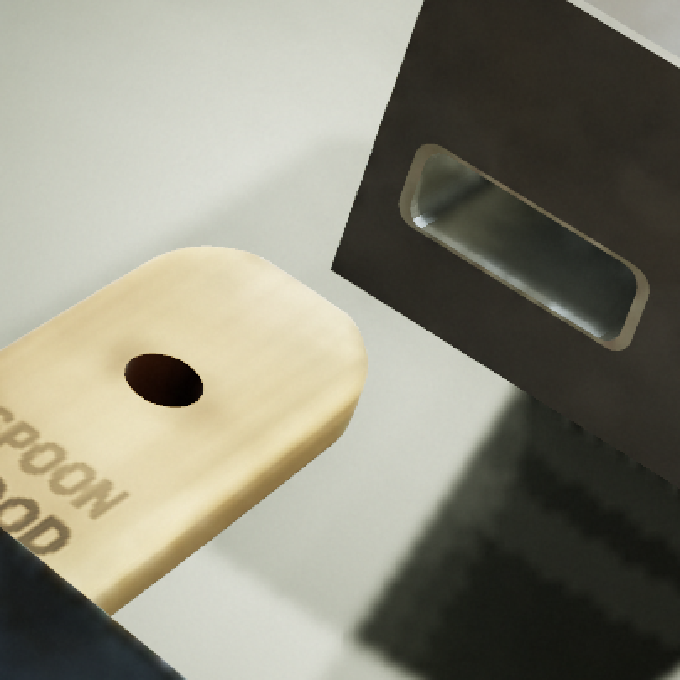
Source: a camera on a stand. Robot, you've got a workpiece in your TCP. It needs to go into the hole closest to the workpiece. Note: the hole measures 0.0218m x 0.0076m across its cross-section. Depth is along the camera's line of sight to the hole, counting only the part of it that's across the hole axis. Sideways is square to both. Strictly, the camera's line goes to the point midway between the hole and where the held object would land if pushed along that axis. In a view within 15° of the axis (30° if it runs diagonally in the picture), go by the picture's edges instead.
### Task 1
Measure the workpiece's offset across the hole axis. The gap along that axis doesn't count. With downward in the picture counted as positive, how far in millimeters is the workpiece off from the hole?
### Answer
-4 mm
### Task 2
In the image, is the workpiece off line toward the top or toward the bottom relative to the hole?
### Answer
Toward the top
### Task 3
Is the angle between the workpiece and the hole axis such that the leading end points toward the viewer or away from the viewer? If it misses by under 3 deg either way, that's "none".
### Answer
none
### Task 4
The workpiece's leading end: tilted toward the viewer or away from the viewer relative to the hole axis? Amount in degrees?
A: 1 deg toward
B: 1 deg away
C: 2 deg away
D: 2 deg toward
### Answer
D
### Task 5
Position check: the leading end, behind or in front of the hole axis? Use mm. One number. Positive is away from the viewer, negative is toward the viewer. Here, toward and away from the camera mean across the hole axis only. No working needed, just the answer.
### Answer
7
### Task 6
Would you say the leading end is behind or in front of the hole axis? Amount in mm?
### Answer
behind, 7 mm
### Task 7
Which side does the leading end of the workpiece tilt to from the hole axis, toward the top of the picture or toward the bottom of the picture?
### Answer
up
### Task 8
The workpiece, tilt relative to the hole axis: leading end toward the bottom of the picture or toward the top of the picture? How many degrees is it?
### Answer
up, 3 deg
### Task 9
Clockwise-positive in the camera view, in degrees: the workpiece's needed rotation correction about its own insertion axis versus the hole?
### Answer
-3°
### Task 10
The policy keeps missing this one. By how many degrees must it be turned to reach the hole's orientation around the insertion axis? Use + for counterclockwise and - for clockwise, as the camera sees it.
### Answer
3°
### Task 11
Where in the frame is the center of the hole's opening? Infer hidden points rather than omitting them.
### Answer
(523, 246)
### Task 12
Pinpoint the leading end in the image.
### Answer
(301, 311)
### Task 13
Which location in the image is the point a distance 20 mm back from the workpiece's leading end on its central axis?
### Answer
(155, 410)
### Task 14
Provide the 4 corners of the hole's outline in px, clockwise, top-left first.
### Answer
(431, 145), (643, 275), (614, 348), (405, 218)
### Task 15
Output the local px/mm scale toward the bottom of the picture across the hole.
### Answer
11.9
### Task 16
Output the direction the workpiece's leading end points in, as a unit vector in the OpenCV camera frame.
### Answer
[0.41, -0.38, 0.83]
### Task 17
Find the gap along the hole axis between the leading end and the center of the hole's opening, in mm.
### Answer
20 mm
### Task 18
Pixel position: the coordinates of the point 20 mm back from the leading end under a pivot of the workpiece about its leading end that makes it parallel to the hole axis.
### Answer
(154, 393)
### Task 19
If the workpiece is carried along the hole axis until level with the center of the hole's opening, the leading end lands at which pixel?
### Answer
(436, 234)
